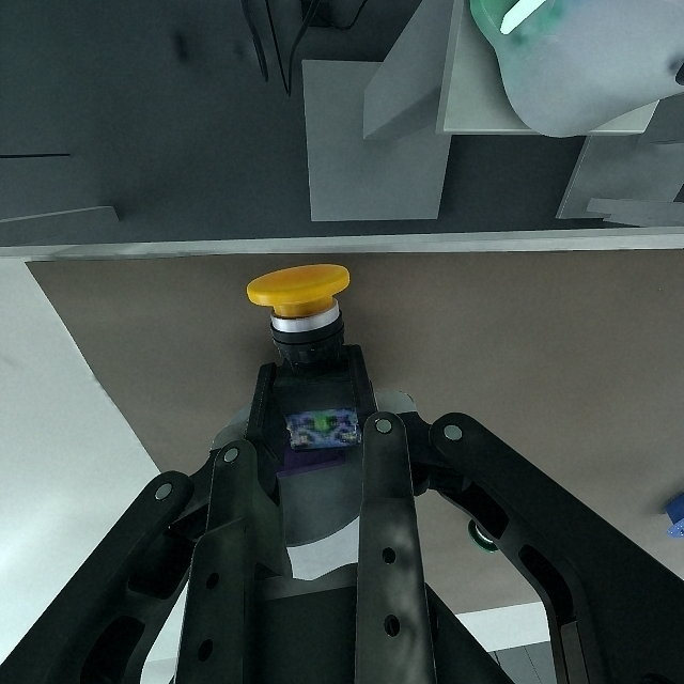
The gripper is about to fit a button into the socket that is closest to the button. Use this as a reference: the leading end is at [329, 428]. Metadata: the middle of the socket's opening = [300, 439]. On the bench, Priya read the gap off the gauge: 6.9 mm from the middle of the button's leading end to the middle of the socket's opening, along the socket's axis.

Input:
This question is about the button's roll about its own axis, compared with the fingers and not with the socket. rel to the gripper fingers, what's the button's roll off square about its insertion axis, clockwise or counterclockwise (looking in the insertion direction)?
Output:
clockwise
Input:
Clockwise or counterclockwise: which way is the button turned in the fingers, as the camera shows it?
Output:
clockwise
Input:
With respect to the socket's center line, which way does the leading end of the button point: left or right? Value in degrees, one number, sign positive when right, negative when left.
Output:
1
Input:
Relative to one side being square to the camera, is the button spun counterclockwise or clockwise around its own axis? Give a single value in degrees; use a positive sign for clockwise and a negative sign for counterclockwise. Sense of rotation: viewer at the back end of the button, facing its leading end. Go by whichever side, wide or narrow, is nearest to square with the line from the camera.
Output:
12
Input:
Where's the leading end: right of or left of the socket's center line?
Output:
right
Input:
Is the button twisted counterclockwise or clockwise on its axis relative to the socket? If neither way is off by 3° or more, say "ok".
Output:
clockwise
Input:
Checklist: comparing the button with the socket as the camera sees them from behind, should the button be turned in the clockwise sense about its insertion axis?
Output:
No
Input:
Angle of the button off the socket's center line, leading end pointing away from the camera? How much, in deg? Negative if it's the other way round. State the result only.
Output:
-5
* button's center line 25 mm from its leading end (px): [320, 388]
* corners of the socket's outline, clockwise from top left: [264, 423], [333, 410], [342, 458], [259, 476]
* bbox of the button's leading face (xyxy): [290, 406, 365, 453]
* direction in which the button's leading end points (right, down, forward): [0.13, 0.88, 0.46]
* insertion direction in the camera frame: [0.09, 0.84, 0.54]
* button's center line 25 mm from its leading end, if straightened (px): [322, 391]
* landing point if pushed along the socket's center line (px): [330, 436]
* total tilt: 6°
